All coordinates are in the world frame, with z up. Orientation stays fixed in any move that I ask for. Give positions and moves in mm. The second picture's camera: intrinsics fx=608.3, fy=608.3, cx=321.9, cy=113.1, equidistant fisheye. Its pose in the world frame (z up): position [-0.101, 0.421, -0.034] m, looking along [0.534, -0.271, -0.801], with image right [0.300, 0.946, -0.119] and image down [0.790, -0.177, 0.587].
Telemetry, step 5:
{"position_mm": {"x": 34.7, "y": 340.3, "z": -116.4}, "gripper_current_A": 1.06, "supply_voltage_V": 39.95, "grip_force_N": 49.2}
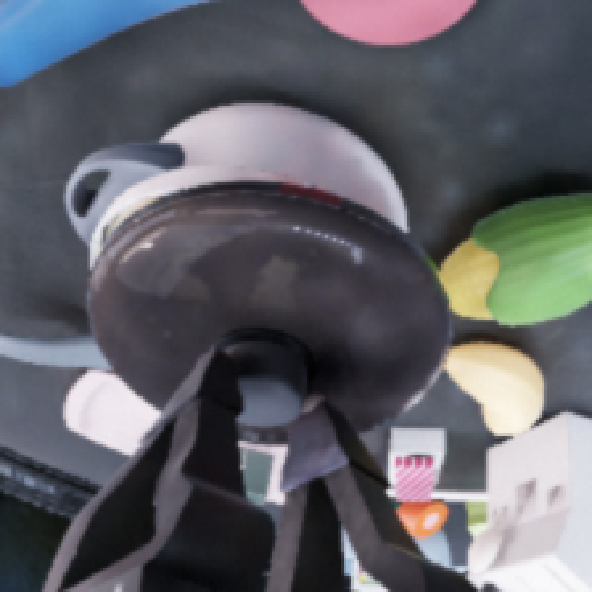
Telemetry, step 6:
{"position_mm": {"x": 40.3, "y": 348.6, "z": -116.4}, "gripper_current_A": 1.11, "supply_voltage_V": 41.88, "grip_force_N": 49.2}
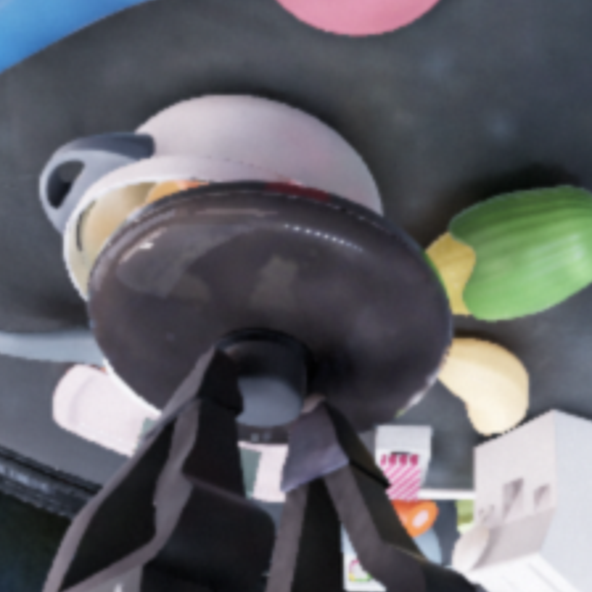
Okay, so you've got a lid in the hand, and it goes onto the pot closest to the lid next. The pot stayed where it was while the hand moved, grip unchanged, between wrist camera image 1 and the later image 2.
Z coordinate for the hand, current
-116.4 mm
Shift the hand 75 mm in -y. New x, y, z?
{"x": 40.3, "y": 273.6, "z": -116.4}
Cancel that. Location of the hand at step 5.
{"x": 34.7, "y": 340.3, "z": -116.4}
